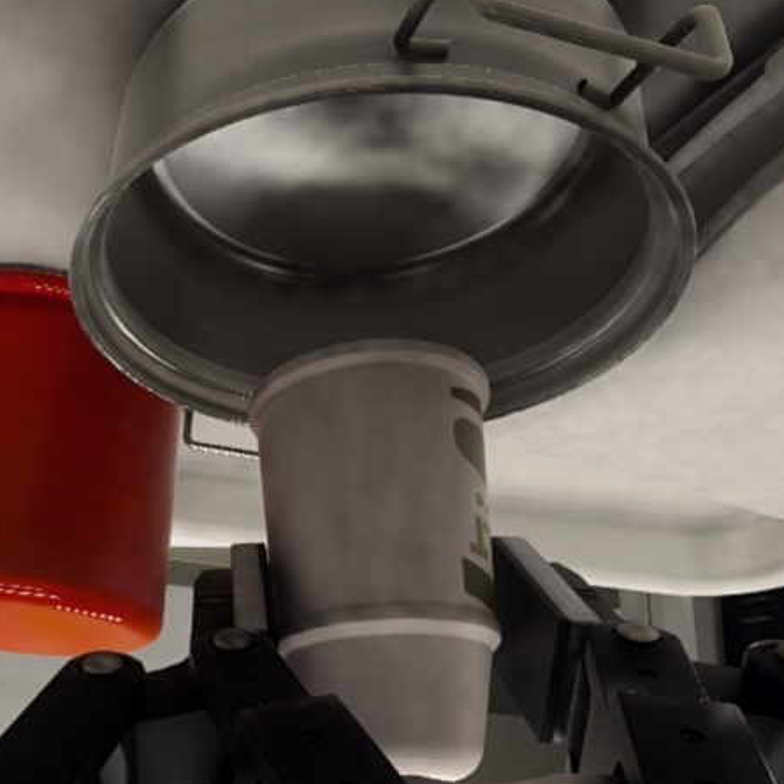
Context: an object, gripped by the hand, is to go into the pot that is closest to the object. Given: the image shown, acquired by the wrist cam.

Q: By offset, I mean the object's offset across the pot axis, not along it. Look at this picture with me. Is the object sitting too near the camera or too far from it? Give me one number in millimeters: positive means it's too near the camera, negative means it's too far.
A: -25.5 mm
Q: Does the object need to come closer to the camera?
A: Yes.
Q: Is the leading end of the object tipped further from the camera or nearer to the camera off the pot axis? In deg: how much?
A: 2 degrees further
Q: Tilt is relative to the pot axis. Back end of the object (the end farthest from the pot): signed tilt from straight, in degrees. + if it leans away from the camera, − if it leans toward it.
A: -2°
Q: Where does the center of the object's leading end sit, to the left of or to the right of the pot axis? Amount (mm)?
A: 1.6 mm right
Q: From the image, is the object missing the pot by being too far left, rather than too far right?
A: No
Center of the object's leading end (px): (364, 402)
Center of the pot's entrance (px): (357, 316)
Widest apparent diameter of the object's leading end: 242 px
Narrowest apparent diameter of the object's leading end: 113 px
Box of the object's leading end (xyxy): [247, 337, 488, 453]
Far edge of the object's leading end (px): (363, 452)
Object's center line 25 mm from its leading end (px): (374, 521)
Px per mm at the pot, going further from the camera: 3.2
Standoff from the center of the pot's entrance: 3.4 mm
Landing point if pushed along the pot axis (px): (364, 386)
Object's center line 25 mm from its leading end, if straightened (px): (361, 522)
